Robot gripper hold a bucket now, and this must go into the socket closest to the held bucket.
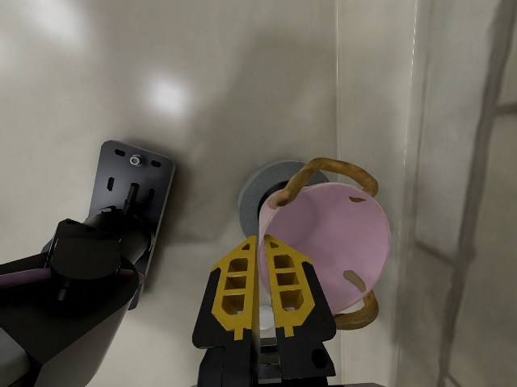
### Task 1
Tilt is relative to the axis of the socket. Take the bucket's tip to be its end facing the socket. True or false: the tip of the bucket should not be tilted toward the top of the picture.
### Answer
False
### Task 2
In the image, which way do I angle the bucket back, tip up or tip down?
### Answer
Tip up
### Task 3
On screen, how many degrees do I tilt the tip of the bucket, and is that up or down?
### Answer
5°, up
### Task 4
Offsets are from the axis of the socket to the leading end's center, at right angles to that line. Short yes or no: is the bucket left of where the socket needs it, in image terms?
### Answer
Yes
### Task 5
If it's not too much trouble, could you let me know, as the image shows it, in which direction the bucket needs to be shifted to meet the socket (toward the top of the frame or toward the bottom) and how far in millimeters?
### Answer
Toward the top of the frame, 4.2 mm
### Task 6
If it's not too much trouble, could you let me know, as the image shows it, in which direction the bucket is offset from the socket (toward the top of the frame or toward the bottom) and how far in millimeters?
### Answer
Toward the bottom of the frame, 4.2 mm
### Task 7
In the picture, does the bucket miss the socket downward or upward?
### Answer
It misses downward in the picture.
